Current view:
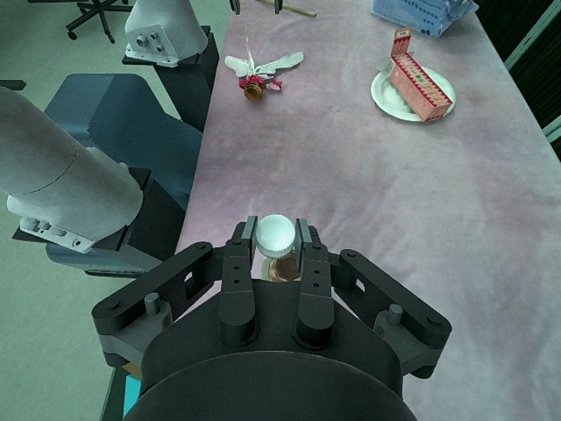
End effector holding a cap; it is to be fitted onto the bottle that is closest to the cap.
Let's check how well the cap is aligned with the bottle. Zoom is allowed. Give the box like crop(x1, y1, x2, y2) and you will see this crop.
crop(230, 210, 330, 310)
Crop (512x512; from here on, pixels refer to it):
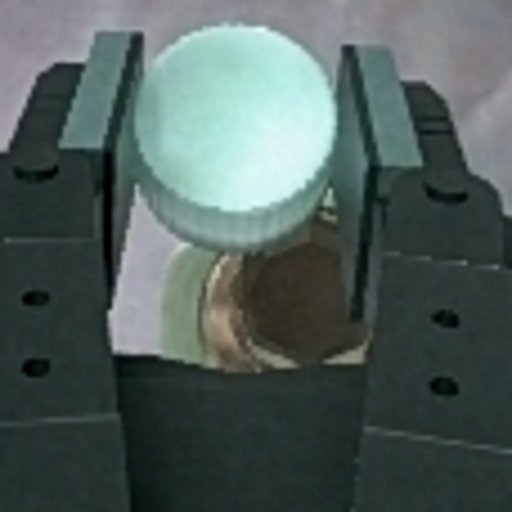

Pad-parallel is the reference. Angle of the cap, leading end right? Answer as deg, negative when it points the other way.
1

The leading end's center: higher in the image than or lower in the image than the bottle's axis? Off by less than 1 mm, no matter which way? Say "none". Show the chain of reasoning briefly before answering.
Leading end at (234, 159), bottle at (307, 287)
Gap along the axis ≈ 15.6 mm
Pushed straight on, it lands at (240, 190)
Its miss has a component of 97.4 px toward the top of the picture
Scale that way ≈ 6.4 px/mm
Offset = 97.4 / 6.4 = 15.2 mm
Answer: Higher

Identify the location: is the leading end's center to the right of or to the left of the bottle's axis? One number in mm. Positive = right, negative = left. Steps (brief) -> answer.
Leading end at (234, 159), bottle at (307, 287)
Gap along the axis ≈ 15.6 mm
Pushed straight on, it lands at (240, 190)
Its miss has a component of 66.4 px left
Scale that way ≈ 6.5 px/mm
Offset = 66.4 / 6.5 = 10.2 mm
Answer: -10.2

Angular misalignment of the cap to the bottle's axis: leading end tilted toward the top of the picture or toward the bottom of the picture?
Down
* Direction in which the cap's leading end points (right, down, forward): [-0.03, 0.49, 0.87]
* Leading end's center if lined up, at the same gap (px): (306, 262)
